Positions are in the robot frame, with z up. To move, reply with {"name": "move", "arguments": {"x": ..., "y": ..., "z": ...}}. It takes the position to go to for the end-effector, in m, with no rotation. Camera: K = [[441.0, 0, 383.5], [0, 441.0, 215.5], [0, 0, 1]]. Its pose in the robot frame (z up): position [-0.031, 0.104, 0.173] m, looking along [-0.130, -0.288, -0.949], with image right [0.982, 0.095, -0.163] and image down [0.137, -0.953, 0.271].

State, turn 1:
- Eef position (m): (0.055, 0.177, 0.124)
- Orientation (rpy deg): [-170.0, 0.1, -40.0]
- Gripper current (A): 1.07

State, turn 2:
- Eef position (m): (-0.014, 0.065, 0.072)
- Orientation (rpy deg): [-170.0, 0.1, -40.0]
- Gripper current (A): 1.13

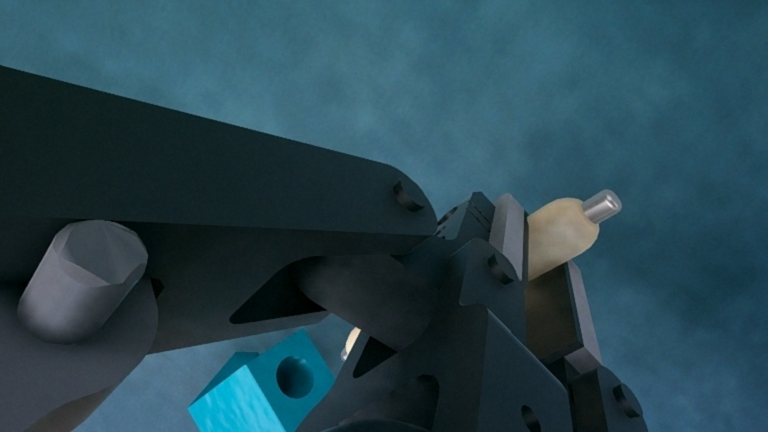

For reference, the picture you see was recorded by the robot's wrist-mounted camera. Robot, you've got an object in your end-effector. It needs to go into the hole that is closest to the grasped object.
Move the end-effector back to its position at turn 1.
{"name": "move", "arguments": {"x": 0.055, "y": 0.177, "z": 0.124}}
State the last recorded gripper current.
1.13 A
